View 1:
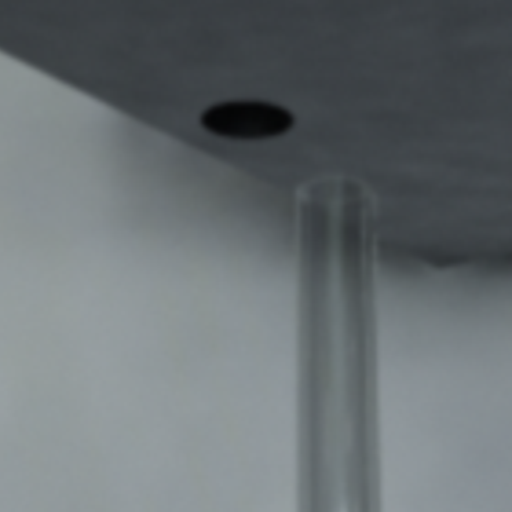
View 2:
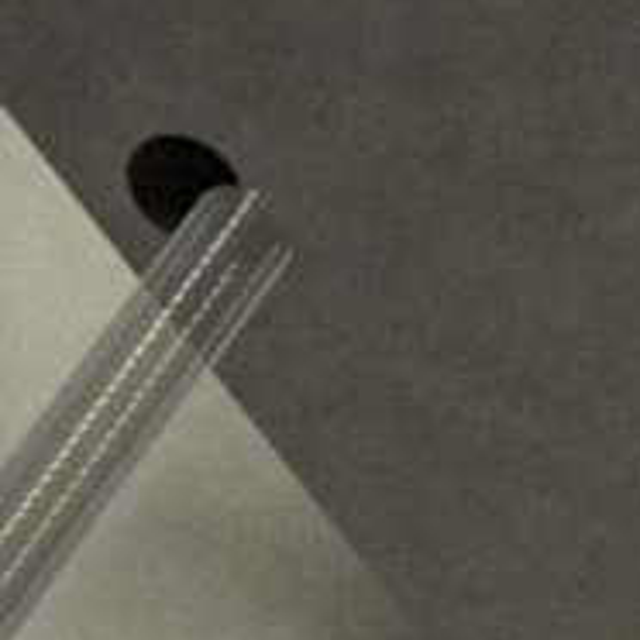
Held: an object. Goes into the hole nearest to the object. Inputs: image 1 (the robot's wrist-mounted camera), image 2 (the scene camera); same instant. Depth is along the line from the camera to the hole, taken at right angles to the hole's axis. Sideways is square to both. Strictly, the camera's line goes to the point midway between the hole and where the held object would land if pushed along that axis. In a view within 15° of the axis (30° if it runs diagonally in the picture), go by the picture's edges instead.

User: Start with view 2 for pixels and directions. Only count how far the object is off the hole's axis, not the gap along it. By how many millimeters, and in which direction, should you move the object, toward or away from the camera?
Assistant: 6.9 mm away from the camera
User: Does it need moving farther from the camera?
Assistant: Yes.
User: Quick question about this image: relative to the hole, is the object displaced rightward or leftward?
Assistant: It's displaced rightward.
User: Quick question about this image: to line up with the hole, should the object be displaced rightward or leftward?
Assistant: It should be displaced leftward.
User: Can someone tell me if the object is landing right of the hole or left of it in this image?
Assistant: It's landing right of it.
